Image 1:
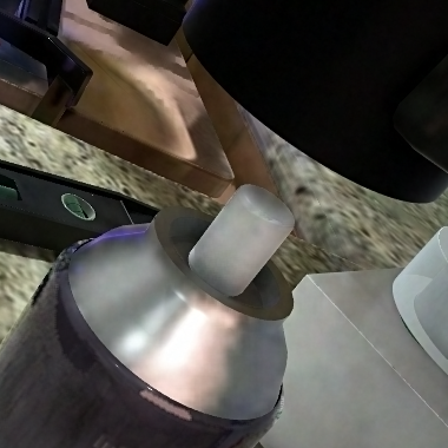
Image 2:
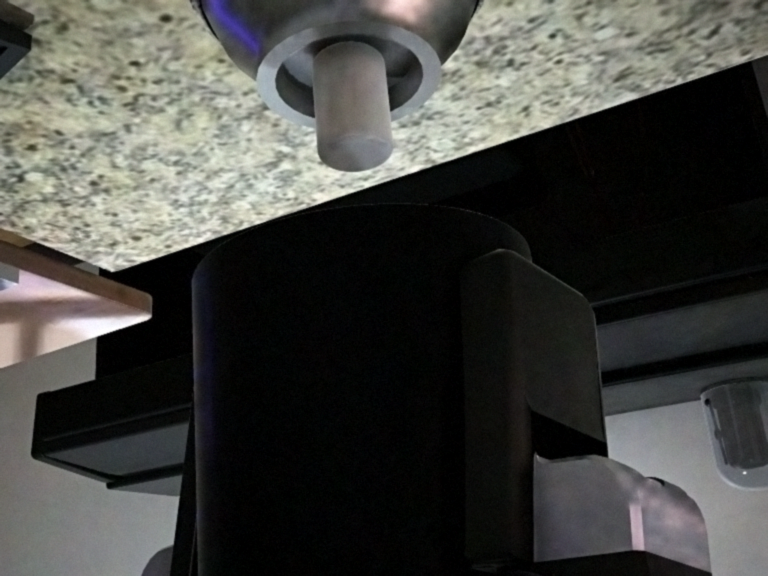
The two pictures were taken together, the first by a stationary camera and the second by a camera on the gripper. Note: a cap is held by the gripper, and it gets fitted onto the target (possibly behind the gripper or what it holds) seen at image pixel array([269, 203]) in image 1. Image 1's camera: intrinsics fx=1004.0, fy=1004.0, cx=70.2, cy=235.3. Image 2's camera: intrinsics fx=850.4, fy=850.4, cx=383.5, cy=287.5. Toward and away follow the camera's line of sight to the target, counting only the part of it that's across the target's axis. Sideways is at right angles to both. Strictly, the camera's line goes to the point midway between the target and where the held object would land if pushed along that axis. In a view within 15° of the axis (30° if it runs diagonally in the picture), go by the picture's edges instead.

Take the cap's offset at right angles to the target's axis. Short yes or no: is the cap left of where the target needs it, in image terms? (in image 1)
Yes
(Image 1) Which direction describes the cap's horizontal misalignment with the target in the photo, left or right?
Left
